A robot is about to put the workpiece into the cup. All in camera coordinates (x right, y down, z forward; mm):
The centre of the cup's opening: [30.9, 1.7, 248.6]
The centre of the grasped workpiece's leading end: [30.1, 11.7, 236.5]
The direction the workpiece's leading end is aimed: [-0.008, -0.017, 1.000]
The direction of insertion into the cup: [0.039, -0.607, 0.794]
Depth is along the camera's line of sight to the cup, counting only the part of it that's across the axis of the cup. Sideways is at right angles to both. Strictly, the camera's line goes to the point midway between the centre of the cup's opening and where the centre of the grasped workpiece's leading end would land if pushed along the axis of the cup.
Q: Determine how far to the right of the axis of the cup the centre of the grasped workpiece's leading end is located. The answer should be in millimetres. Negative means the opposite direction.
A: -0.3
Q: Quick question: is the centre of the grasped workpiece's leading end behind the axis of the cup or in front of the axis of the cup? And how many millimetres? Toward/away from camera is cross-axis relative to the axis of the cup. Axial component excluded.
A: Behind, 0.6 mm
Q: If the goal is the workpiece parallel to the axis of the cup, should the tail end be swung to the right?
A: No
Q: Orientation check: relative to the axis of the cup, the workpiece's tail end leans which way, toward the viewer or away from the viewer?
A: Toward
